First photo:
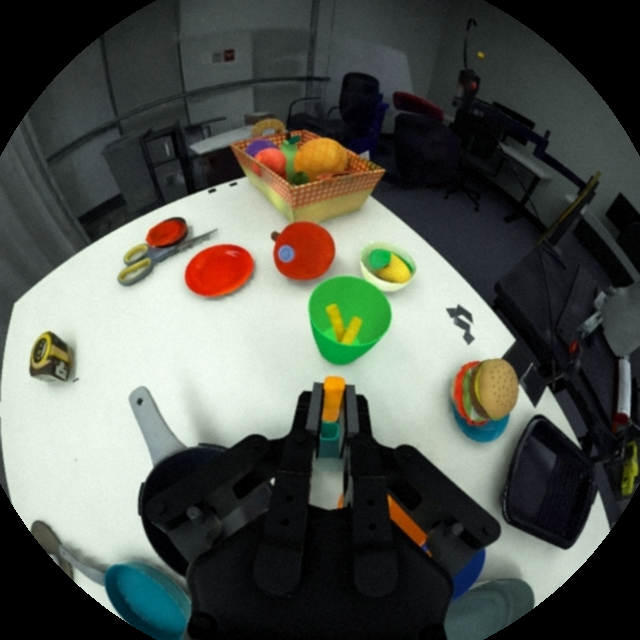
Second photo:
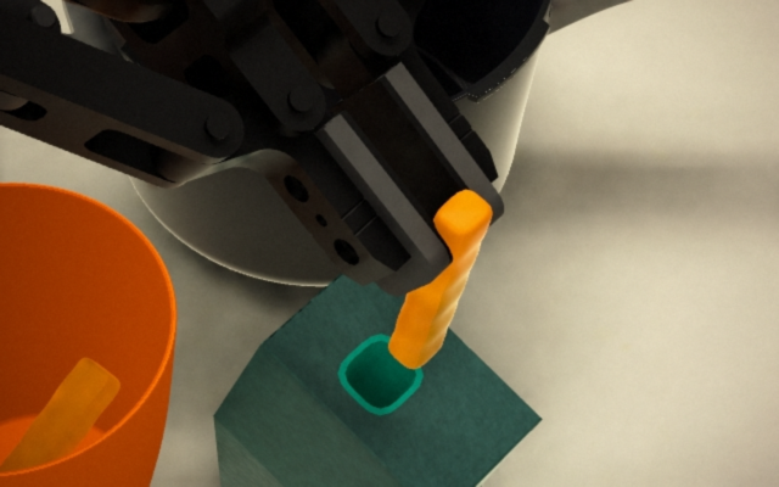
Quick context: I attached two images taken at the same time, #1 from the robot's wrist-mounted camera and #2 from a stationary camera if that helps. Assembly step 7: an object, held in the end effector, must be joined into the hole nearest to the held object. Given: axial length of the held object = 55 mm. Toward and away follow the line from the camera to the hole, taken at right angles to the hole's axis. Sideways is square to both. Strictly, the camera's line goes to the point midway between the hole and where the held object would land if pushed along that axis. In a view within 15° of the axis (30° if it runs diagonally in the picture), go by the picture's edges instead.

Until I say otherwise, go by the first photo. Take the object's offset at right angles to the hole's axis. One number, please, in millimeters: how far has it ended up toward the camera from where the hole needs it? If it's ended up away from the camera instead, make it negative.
-2.3 mm
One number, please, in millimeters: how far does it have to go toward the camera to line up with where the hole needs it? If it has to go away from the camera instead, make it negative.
+2.3 mm
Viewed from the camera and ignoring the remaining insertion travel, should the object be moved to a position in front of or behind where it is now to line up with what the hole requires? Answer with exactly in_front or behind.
in_front
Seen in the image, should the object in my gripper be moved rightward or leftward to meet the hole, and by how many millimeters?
Leftward, 2.0 mm
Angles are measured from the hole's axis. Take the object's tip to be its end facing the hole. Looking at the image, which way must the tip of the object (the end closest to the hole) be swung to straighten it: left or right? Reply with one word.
right
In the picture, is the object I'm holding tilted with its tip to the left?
Yes
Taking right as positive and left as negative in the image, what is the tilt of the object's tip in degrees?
-3°
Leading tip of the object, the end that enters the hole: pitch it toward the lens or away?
Toward the lens
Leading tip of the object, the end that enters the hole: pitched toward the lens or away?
Away
